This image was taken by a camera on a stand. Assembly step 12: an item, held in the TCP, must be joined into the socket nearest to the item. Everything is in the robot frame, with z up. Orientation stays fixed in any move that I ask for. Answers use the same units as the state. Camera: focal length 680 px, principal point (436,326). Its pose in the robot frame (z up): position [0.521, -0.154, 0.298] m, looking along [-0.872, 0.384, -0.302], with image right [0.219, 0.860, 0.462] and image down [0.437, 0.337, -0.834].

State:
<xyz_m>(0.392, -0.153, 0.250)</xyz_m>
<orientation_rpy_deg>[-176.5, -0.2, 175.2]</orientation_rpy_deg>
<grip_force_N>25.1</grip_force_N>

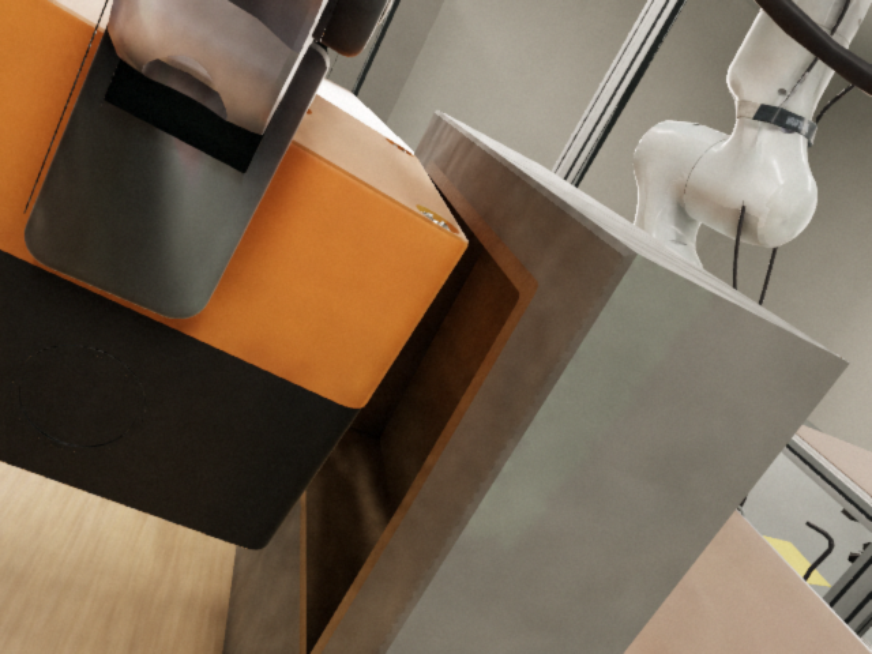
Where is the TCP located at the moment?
(0.392, -0.153, 0.250)
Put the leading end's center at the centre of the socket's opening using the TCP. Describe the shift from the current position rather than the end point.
(0.011, 0.005, -0.004)
